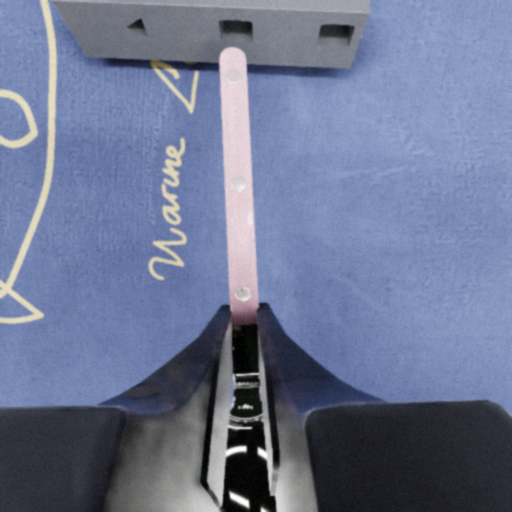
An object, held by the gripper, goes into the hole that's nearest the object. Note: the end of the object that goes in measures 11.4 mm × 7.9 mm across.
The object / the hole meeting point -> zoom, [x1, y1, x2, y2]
[150, 0, 320, 170]
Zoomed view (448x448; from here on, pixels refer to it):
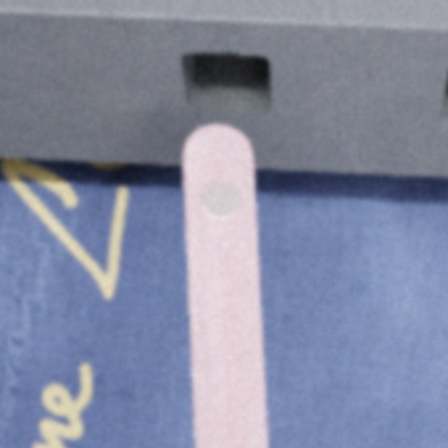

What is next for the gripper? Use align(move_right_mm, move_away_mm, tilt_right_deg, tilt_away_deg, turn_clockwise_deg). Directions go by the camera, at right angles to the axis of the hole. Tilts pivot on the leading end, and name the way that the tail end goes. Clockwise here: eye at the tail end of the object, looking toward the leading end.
align(1.0, 8.4, -7, -8, -6)

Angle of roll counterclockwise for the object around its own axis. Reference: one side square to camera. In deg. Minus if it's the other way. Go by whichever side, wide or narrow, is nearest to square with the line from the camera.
-3

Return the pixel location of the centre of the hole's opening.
(227, 83)

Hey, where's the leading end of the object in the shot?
(216, 137)

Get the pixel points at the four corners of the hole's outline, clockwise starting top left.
(180, 51), (269, 55), (271, 113), (188, 110)

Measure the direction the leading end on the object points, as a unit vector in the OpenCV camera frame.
[-0.05, -1.00, 0.06]

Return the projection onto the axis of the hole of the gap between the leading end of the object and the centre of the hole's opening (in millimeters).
19.4

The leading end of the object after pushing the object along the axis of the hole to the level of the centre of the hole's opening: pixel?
(225, 40)

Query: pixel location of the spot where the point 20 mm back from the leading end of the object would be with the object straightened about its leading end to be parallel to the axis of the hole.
(207, 243)
